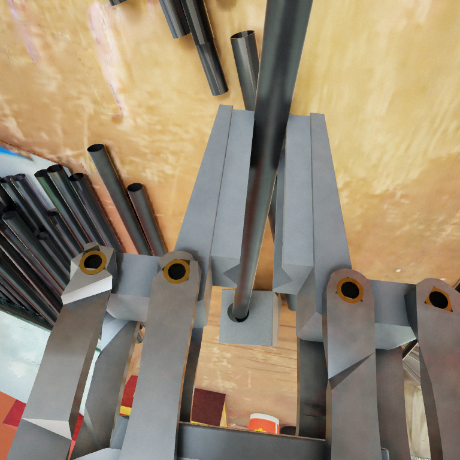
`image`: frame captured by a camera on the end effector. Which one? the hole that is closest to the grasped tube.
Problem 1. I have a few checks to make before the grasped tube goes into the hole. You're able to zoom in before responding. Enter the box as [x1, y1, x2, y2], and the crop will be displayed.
[190, 250, 290, 350]
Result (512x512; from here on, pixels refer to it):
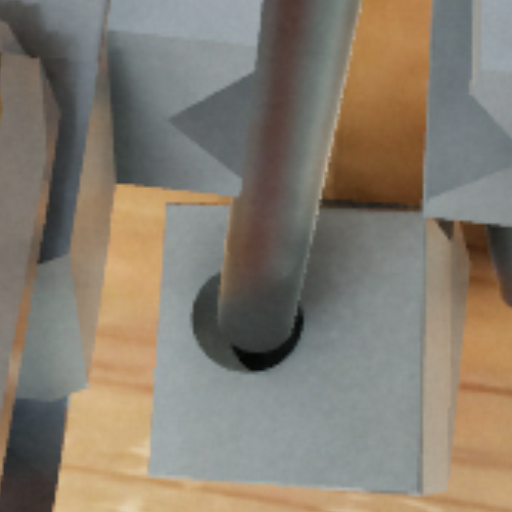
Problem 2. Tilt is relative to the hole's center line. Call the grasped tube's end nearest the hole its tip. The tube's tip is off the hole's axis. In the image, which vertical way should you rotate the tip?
Up
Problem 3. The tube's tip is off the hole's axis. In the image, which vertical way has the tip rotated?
Down
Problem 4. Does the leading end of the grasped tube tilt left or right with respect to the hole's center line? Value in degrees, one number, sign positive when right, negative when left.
-14
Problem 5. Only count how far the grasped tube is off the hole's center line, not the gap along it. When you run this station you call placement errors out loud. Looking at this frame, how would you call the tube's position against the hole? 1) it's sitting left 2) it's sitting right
2
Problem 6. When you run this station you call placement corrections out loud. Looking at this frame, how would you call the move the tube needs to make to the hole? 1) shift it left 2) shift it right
1
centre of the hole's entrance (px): [246, 318]
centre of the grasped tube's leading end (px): [255, 319]
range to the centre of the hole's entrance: 26.1 cm
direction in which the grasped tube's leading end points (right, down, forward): [-0.03, 0.58, 0.81]
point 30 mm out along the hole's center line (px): [202, 301]
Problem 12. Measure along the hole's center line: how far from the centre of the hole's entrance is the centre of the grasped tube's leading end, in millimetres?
Can't tell exactly from nearly end-on: about 0 to 20 mm. A look from the side would help.
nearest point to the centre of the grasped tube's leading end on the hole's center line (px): [243, 317]
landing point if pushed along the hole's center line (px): [258, 320]
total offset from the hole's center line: 2 mm
